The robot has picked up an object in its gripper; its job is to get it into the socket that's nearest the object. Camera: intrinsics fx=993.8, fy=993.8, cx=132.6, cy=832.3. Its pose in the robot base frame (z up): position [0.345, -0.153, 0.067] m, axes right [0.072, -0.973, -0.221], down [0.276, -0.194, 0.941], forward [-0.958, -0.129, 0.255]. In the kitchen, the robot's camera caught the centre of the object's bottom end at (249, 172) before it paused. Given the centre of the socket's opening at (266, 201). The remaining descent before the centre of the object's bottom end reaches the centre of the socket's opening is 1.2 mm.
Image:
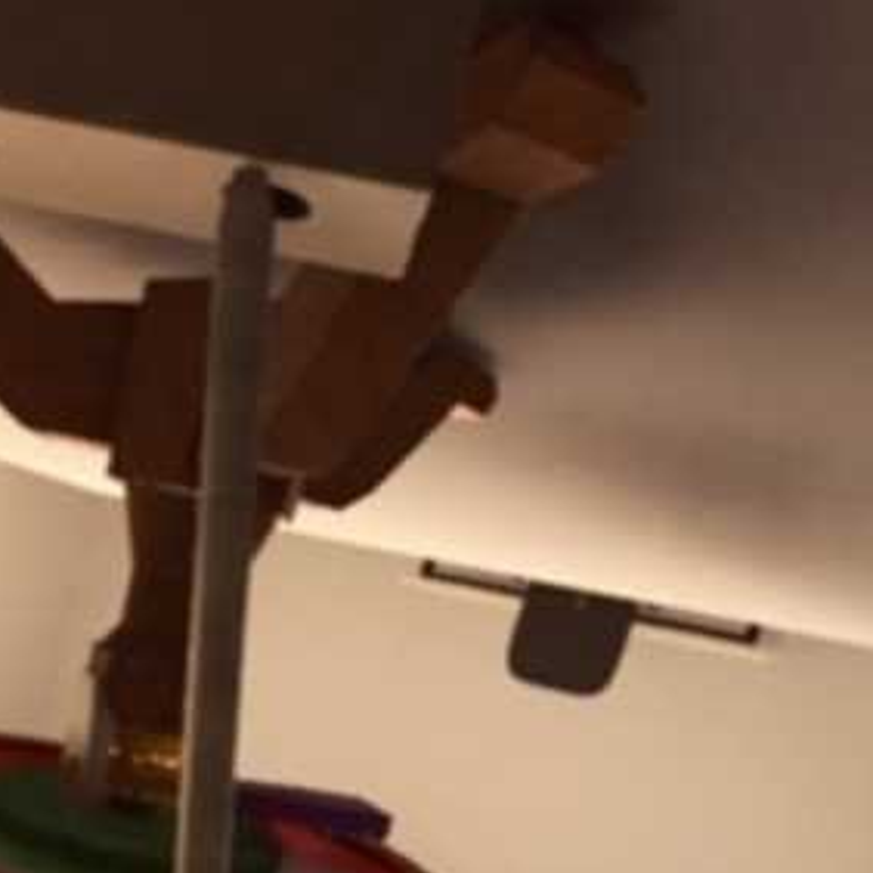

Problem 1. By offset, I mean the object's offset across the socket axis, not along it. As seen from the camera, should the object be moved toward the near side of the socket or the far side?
far

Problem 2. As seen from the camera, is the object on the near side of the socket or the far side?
near

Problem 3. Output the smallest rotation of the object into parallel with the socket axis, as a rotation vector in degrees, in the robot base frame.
[-10, -4, 0]

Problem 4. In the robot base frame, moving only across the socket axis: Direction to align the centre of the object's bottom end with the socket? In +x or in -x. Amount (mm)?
-x, 9 mm

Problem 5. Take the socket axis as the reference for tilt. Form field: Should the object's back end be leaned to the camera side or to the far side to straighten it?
The back end should be leaned 3° to the far side.

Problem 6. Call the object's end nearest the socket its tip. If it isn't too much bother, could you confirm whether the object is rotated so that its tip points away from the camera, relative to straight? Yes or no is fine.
Yes

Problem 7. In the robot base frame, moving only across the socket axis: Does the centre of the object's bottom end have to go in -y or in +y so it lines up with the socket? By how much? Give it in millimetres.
-y, 3 mm

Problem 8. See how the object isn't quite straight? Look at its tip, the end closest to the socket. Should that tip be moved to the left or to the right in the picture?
Right

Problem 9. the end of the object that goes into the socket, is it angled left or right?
left

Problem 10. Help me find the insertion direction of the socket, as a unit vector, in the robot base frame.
[0.00, 0.00, -1.00]

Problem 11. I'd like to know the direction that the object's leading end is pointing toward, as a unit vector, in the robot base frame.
[-0.06, 0.17, -0.98]
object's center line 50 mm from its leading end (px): (209, 759)
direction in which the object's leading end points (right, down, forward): [0.05, -0.98, -0.21]
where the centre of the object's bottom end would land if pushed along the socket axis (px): (253, 156)
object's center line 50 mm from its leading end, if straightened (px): (120, 743)
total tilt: 10 degrees
